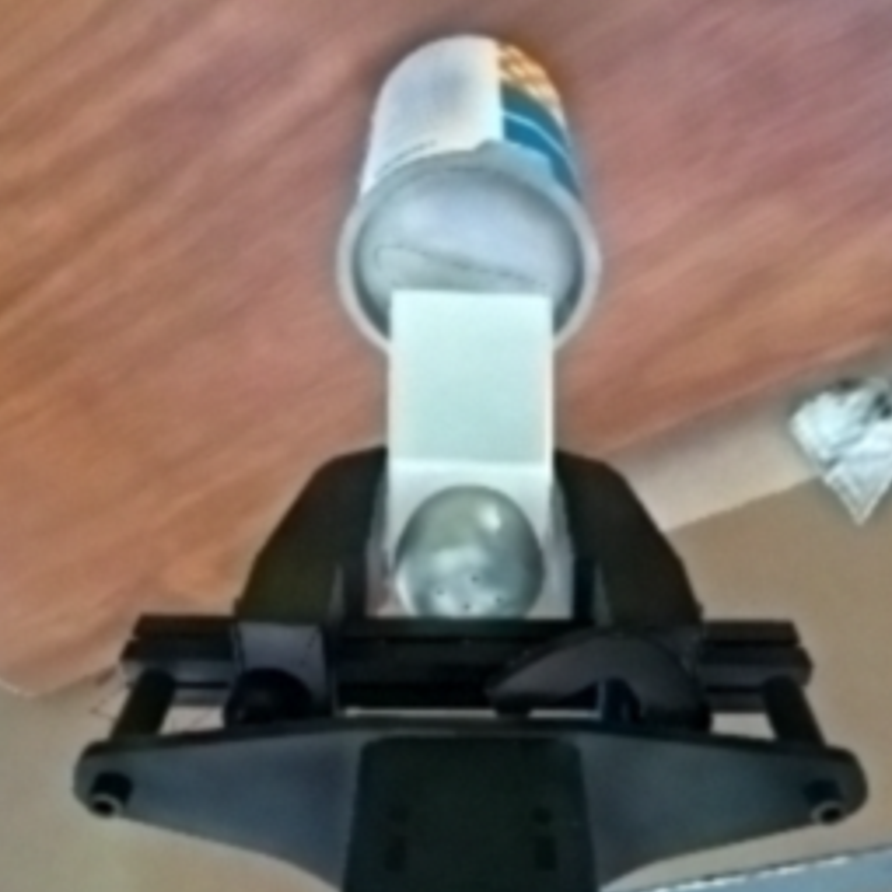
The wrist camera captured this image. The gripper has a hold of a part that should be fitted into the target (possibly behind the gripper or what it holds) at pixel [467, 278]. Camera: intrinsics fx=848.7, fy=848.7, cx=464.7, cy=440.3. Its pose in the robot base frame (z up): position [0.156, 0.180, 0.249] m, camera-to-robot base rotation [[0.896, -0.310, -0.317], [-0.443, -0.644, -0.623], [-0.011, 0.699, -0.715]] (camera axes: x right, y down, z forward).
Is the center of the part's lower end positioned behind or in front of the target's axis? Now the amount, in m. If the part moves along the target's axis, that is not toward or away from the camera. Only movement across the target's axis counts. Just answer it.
Behind, 0.0030 m

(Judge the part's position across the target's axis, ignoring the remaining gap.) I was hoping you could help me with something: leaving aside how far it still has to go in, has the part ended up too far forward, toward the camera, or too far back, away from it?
back

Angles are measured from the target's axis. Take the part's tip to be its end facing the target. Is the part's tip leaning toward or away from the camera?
It's leaning away from the camera.

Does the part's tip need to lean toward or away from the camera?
It needs to lean toward the camera.

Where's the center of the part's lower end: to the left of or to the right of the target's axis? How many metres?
Right, 0.0004 m

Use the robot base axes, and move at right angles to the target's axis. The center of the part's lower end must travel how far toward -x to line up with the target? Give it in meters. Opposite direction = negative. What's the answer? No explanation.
-0.0010

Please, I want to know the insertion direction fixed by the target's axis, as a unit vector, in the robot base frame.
[0.00, 0.00, -1.00]

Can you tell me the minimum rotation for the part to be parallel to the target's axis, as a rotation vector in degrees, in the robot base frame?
[6, -3, 0]

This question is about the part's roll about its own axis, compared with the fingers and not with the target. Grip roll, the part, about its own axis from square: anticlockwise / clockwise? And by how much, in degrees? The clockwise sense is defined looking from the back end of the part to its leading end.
Clockwise, 2.0°

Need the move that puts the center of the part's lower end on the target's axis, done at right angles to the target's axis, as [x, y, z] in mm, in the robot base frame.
[1.0, 2.8, 0.0]

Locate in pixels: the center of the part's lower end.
(468, 361)

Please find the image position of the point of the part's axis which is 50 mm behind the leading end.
(468, 507)

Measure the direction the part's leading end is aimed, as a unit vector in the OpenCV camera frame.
[0.00, -0.61, 0.79]

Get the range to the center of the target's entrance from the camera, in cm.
21.8 cm

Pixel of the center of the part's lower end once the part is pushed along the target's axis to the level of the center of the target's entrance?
(469, 288)

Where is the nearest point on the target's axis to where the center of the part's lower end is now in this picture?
(466, 351)
